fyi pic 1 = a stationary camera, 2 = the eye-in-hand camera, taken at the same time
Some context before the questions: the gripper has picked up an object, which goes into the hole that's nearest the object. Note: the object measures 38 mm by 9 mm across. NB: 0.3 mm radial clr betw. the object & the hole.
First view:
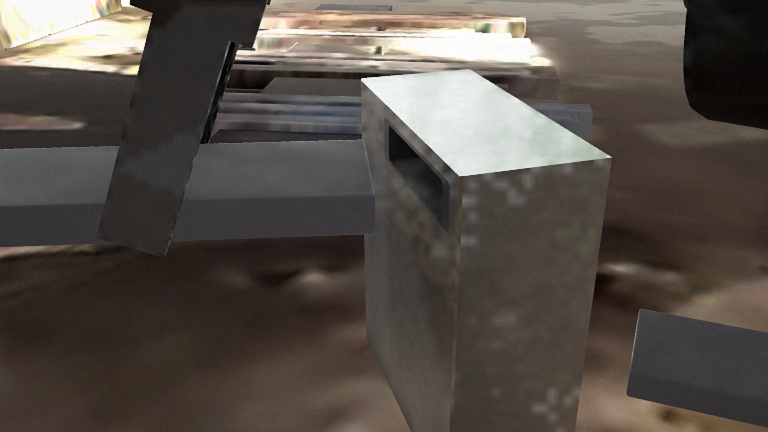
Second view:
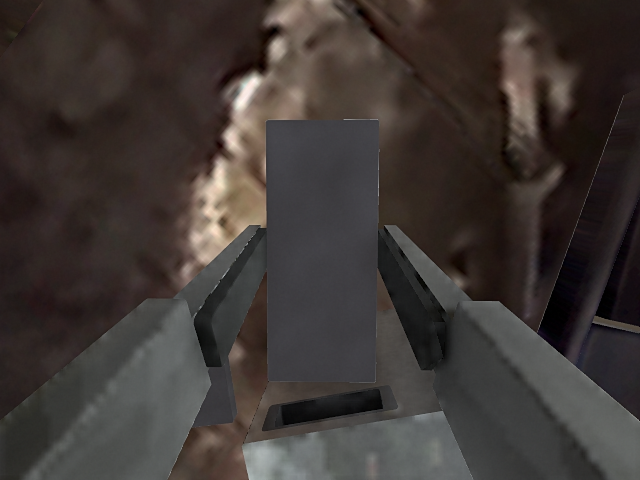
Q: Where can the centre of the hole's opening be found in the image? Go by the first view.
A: [412, 169]
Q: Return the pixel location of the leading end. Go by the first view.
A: [369, 182]
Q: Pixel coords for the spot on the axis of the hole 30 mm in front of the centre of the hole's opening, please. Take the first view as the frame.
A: [286, 184]
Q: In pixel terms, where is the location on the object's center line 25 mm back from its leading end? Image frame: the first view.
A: [261, 185]
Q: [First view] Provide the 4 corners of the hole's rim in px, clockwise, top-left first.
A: [388, 124], [442, 180], [441, 221], [389, 159]
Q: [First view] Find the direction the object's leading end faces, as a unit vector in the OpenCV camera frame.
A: [1.00, -0.03, 0.08]
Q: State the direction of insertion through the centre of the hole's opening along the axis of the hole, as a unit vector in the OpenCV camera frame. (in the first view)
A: [0.96, -0.13, 0.26]
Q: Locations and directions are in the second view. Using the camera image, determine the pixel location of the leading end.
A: [321, 375]
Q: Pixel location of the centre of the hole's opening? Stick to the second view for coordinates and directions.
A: [328, 406]
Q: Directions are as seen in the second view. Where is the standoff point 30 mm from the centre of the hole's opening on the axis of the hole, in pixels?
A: [311, 326]
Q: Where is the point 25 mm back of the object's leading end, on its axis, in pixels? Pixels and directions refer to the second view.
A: [321, 308]
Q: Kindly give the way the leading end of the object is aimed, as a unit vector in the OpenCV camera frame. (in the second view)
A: [0.00, 1.00, 0.05]
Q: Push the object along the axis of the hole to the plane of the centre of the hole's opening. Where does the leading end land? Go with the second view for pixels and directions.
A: [327, 403]
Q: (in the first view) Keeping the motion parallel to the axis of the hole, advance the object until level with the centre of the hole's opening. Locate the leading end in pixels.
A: [413, 177]
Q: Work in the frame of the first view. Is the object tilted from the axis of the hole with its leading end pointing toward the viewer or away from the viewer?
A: toward
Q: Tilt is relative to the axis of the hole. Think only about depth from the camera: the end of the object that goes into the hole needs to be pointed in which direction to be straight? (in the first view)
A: Away from the camera
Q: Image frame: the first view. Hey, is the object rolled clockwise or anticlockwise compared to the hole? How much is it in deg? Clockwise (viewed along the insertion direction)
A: 1.4° anticlockwise
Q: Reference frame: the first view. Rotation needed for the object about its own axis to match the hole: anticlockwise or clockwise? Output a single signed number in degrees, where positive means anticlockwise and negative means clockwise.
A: -1.4
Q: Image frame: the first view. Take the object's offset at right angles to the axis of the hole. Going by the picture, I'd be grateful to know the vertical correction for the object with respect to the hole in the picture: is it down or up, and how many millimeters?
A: Up, 2 mm
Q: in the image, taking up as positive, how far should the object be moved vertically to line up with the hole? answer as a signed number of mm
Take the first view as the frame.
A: +2 mm
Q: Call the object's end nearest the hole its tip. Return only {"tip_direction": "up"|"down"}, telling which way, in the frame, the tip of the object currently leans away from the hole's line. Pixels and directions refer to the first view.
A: {"tip_direction": "down"}
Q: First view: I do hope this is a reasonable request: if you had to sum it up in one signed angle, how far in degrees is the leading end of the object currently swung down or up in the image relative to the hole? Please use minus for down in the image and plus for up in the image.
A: -5.2°
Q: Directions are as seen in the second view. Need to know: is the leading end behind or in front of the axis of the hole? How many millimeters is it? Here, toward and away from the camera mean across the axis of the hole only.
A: 2 mm behind
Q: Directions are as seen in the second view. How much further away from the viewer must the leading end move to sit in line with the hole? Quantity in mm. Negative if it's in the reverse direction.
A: -2
